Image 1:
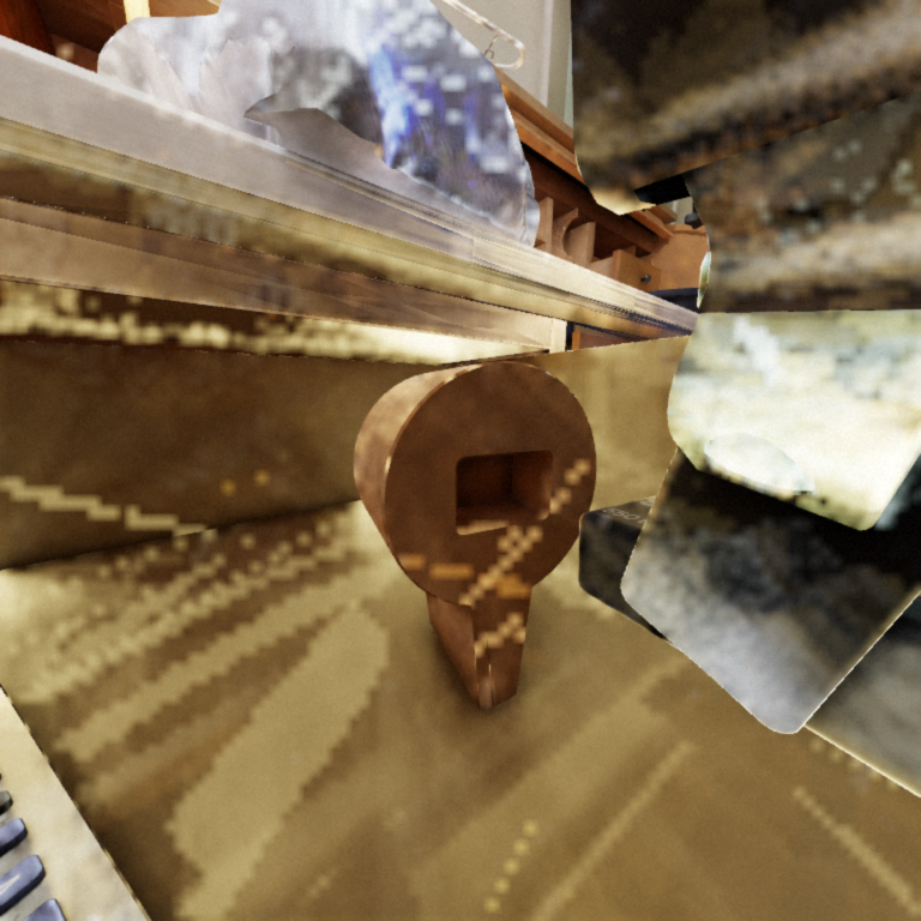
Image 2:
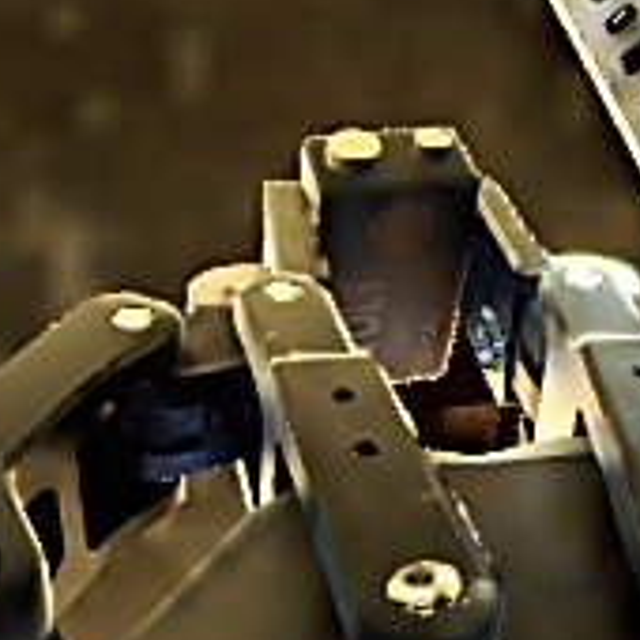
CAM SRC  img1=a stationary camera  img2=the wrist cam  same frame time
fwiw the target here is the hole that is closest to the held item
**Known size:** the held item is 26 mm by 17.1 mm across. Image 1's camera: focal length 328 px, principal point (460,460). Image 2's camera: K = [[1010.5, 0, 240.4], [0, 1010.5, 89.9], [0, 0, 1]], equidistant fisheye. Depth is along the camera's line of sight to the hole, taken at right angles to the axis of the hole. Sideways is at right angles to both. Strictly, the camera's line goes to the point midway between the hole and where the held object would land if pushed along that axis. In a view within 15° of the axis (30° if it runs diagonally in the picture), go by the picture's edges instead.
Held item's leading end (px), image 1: (617,538)
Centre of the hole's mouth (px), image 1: (507,490)
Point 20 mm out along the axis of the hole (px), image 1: (565,517)
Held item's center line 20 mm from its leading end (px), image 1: (721,578)
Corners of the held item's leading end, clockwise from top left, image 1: (576,511), (656,493), (651,560), (573,588)
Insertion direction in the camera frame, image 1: [-0.43, -0.18, 0.88]
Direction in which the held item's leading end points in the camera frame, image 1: [-0.46, -0.13, 0.88]
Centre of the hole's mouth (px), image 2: (450,443)
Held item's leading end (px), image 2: (367,355)
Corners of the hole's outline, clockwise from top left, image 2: (371,417), (501,401), (531,469), (393,489)
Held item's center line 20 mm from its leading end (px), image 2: (378,275)
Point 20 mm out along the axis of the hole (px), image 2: (468,371)
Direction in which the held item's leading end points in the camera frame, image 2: [-0.01, 0.85, 0.52]
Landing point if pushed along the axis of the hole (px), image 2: (356,423)
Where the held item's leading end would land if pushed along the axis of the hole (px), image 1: (558,511)
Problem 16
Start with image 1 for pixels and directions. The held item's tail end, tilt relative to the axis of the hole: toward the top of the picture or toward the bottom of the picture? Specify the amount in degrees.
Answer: 2.9° up
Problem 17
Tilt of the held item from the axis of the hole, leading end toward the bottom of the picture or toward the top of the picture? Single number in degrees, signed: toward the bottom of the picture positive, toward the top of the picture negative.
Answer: +2.9
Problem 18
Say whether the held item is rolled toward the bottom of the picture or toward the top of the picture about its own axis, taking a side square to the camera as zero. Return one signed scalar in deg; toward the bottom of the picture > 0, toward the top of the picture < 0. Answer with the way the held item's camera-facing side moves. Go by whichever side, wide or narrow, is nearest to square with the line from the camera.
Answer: +25.7
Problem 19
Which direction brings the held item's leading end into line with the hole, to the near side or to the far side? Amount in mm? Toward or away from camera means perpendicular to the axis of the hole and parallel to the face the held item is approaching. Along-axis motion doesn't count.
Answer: 18.8 mm to the near side
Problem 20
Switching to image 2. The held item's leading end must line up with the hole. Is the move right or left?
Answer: Right
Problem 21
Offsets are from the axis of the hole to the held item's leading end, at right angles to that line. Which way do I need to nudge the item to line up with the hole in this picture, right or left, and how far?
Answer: Right, 18.8 mm
